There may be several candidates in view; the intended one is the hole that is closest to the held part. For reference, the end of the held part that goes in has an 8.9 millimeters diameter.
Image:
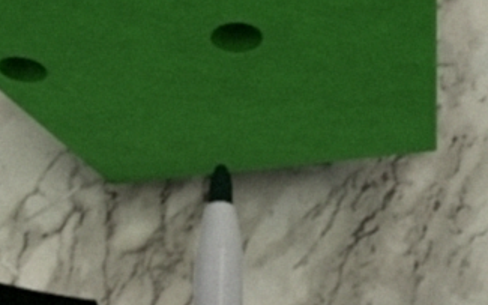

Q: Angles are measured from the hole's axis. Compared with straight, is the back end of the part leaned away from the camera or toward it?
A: Toward the camera
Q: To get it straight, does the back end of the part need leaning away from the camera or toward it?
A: Away from the camera
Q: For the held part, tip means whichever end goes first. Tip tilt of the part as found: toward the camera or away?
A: As found, the tip is tilted 4° away from the camera.
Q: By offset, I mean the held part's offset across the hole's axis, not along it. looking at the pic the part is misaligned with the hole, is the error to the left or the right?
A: to the left
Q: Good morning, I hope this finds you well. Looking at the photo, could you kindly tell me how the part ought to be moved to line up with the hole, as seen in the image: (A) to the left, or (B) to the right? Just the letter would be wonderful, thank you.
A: B
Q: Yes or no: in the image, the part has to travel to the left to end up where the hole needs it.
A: No
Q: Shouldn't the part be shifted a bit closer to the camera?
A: Yes
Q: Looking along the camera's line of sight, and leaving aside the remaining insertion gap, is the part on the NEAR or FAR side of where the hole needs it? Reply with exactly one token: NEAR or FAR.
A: FAR
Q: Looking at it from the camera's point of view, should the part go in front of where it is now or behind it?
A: front
